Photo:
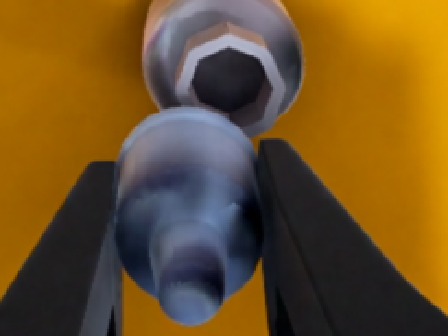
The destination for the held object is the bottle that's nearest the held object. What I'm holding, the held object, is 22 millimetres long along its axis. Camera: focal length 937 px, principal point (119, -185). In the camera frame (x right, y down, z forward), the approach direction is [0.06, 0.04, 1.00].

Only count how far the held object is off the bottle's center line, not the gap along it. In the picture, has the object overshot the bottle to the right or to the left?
It has overshot to the left.
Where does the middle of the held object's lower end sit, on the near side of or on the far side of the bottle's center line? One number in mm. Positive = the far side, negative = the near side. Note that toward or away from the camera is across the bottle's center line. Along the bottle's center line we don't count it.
+8.8
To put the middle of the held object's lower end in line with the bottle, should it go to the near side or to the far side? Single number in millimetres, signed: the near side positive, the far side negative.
+8.8
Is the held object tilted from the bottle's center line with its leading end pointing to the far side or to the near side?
near side
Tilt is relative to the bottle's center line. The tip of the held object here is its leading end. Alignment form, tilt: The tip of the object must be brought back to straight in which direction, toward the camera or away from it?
The tip must be brought back 11° away from the camera.
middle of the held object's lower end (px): (189, 174)
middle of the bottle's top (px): (230, 89)
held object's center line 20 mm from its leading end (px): (191, 288)
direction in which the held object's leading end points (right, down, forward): [0.06, -0.16, 0.99]
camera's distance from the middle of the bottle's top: 11.5 cm
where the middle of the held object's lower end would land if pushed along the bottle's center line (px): (189, 169)
